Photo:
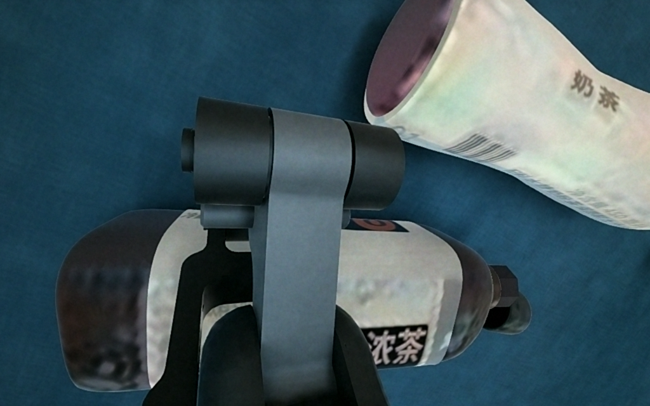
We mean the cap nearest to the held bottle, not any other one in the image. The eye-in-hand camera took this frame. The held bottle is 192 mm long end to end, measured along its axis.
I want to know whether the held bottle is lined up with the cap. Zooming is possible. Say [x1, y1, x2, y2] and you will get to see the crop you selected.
[360, 110, 630, 380]
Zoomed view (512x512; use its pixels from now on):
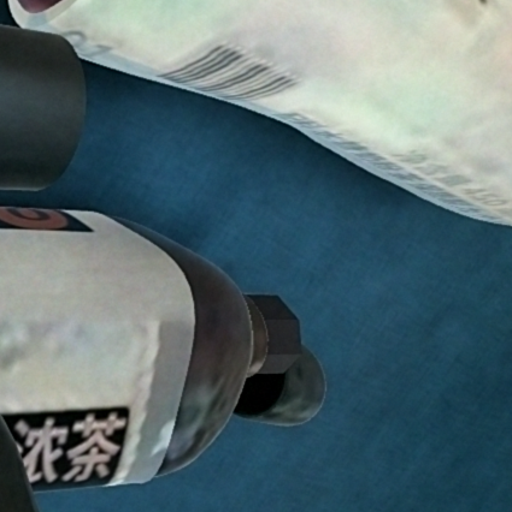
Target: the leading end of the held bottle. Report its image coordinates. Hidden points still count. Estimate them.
[267, 331]
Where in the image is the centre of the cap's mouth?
[244, 369]
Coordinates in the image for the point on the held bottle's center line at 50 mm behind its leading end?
[115, 332]
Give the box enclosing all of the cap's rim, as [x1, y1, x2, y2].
[209, 328, 283, 412]
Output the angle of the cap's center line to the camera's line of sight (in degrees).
38°
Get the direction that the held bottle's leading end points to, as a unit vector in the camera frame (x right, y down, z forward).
[0.97, 0.06, 0.24]
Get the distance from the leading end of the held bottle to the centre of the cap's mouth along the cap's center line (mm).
4.6 mm
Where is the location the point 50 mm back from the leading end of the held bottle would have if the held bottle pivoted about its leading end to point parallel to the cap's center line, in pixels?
[133, 291]
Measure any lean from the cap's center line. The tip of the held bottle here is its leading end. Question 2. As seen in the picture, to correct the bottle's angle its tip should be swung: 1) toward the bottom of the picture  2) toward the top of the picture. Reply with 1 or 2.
1
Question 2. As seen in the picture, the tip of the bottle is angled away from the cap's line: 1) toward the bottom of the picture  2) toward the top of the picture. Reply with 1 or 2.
2
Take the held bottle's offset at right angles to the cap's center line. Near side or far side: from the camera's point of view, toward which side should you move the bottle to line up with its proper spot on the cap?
Far side
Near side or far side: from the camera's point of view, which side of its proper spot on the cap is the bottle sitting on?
Near side
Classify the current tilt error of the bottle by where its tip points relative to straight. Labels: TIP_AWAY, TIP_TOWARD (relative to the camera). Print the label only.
TIP_TOWARD
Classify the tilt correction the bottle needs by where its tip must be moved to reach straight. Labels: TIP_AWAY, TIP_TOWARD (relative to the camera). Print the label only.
TIP_AWAY
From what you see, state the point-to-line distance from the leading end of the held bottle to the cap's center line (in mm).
15.3 mm
